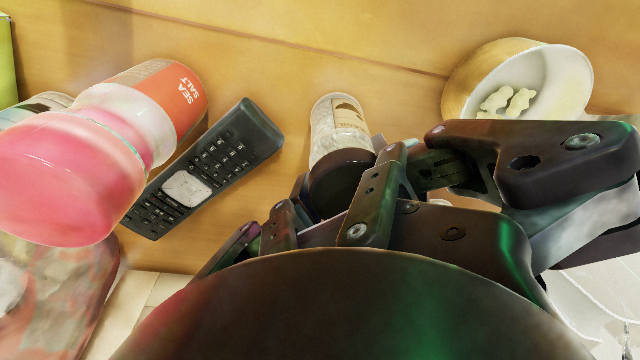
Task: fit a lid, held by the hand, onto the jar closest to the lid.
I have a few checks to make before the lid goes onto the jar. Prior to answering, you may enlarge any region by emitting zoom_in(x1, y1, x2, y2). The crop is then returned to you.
zoom_in(270, 80, 410, 220)
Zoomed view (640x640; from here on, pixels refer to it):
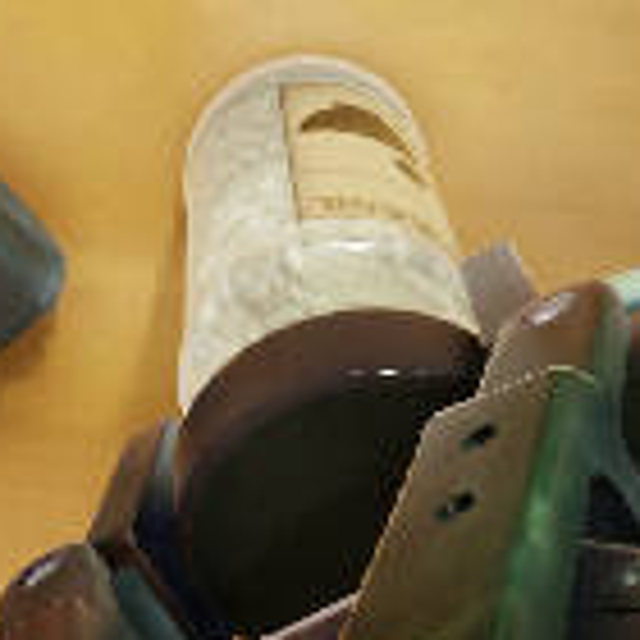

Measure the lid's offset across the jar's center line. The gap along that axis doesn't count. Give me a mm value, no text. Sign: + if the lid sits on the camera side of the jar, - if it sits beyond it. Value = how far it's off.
3.4

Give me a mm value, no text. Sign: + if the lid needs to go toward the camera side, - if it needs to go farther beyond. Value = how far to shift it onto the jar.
-3.4

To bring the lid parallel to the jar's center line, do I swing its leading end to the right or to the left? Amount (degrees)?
Right, 2 degrees

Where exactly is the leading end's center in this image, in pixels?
[356, 466]

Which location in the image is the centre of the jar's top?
[339, 390]

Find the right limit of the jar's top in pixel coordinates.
[499, 363]

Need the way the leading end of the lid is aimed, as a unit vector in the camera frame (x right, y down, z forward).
[-0.05, -0.61, 0.79]

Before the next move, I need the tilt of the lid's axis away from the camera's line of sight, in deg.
39 degrees

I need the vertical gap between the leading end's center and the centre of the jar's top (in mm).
21.6 mm

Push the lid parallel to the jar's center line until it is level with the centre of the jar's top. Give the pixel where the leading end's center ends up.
[339, 369]

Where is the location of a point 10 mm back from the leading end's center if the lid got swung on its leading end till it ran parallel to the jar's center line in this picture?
[365, 519]

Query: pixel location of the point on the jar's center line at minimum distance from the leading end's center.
[355, 488]
